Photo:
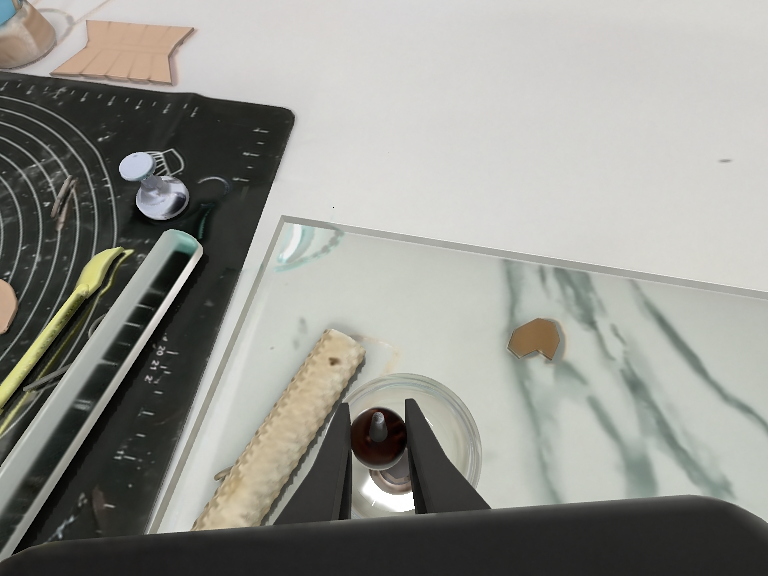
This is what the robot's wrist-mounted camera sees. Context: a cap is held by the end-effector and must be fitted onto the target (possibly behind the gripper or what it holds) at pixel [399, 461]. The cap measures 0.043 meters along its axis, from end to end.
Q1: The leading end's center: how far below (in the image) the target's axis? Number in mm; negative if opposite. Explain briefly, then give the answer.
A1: Leading end at (378, 441), target at (399, 461)
Gap along the axis ≈ 11.7 mm
Pushed straight on, it lands at (379, 444)
Its miss has a component of 17.5 px toward the top of the picture
Scale that way ≈ 2.67 px/mm
Offset = 17.5 / 2.67 = 6.6 mm
So: -6.6
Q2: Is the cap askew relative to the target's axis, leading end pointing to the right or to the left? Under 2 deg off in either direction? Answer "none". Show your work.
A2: Leading end at (378, 441)
30 mm back along its center line: (378, 426)
If it were straight, that would be at (376, 434)
The difference has a component of 1.2 px to the right
At about 3.17 px/mm, that's 1.2 / 3.17 = 0.4 mm
Its rear end leans asin(0.4 / 30) = 1° that way, so its leading end points to the left
So: none
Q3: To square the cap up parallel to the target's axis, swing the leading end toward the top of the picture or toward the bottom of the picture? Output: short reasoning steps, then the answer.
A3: Leading end at (378, 441)
30 mm back along its center line: (378, 426)
If it were straight, that would be at (376, 434)
The difference has a component of 8.4 px toward the top of the picture
At about 3.33 px/mm, that's 8.4 / 3.33 = 2.5 mm
Its rear end leans asin(2.5 / 30) = 5° that way, so its leading end points toward the bottom of the picture
So: up
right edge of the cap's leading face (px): (405, 442)
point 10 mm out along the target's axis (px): (400, 460)
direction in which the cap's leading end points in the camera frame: [-0.01, 0.49, 0.87]
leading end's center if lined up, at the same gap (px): (400, 460)
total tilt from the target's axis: 5 deg
